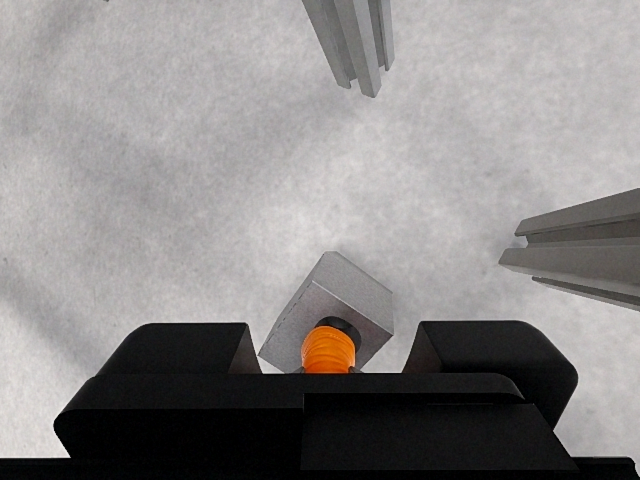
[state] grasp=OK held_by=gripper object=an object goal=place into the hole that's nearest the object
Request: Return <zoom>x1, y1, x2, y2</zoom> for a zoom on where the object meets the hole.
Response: <zoom>290, 280, 400, 390</zoom>
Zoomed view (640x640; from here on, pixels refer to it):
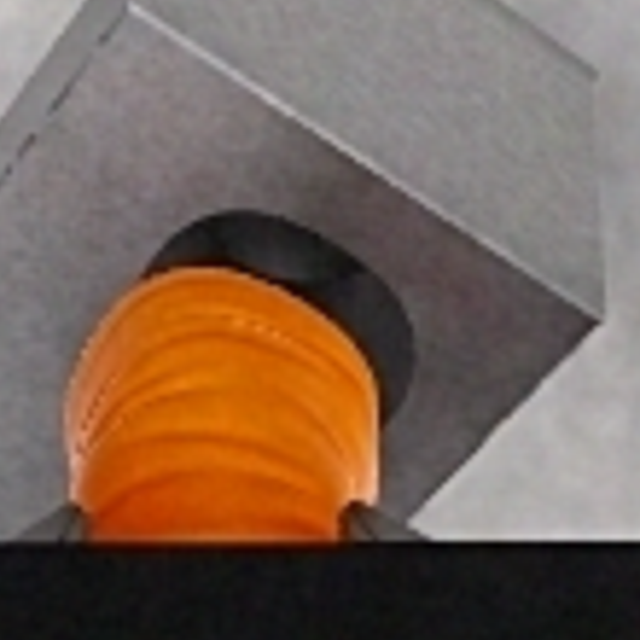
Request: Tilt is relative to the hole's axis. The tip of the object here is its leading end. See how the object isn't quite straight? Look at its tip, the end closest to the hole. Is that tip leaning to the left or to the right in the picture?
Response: Left
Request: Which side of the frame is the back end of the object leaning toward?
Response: Right
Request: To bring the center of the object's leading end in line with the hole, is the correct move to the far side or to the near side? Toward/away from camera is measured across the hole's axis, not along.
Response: far side
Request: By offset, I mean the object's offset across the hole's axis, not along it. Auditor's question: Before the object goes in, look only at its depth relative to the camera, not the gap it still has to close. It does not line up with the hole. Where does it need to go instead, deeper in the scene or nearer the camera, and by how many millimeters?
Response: Deeper in the scene, 3.4 mm
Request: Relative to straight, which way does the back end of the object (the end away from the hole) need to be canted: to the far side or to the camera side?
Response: Far side
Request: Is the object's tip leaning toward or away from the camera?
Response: It's leaning away from the camera.
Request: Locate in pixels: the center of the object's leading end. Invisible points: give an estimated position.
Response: (215, 403)
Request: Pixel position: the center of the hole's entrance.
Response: (260, 342)
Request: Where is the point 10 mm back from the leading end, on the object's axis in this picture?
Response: (214, 465)
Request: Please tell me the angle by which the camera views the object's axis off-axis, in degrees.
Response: 34°
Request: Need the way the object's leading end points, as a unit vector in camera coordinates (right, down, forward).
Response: [0.03, -0.24, 0.97]
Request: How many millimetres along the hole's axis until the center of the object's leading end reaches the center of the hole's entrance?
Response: 14.9 mm
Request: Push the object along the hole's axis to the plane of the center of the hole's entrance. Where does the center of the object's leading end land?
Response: (238, 310)
